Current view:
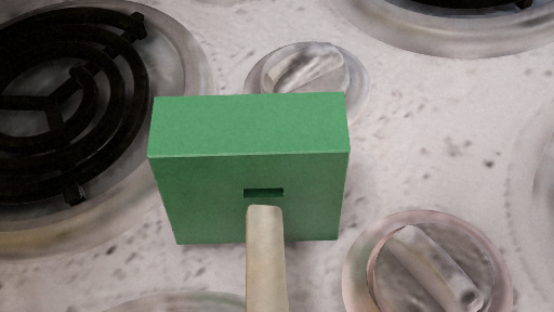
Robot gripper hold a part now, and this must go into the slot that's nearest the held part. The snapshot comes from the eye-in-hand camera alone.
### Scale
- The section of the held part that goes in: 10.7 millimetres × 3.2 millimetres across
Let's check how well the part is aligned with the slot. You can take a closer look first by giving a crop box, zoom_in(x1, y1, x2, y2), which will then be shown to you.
zoom_in(180, 112, 380, 312)
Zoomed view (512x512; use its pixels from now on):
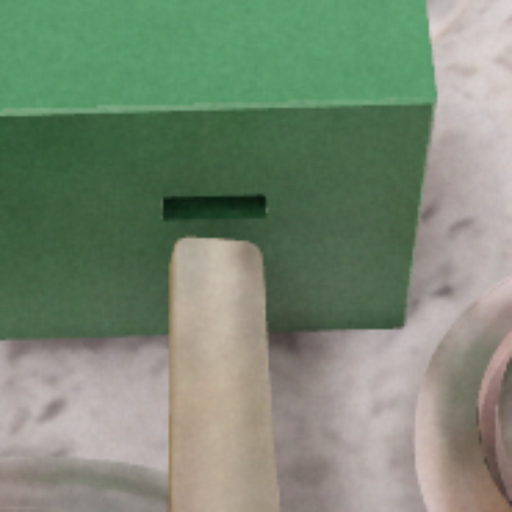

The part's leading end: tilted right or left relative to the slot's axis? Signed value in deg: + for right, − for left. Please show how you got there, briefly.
Leading end at (216, 245)
20 mm back along its center line: (216, 409)
If it were straight, that would be at (218, 404)
The difference has a component of 1.7 px left
At about 9.18 px/mm, that's 1.7 / 9.18 = 0.2 mm
Its tail end leans asin(0.2 / 20) = 1° that way, so its leading end points right
Answer: 1

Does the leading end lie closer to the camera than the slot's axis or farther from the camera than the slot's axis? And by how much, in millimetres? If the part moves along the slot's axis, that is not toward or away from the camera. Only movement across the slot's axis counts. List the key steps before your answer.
Leading end at (216, 245), slot at (214, 207)
Gap along the axis ≈ 6.6 mm
Pushed straight in, it lands at (215, 197)
Its miss has a component of 10.6 px closer to the camera
Scale that way ≈ 4.48 px/mm
Offset = 10.6 / 4.48 = 2.4 mm
Answer: 2.4 mm closer

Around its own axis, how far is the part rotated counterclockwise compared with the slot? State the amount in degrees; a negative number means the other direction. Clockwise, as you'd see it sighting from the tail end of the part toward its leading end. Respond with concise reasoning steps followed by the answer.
Across its leading end, its midline runs from (172, 242) to (259, 247)
Matched to the slot, that would run from (172, 246) to (260, 244)
So it's rolled about 10° clockwise
Answer: -10

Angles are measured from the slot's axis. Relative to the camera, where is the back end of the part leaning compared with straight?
Away from the camera

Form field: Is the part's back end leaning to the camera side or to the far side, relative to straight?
The back end leans 4° to the far side.

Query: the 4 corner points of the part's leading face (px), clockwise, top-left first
(174, 236), (262, 241), (257, 253), (170, 248)

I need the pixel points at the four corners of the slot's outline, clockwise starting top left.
(159, 197), (266, 194), (266, 217), (162, 220)

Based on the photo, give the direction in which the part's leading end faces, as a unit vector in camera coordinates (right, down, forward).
[-0.01, -0.85, 0.52]

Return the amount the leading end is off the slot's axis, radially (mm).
2.4
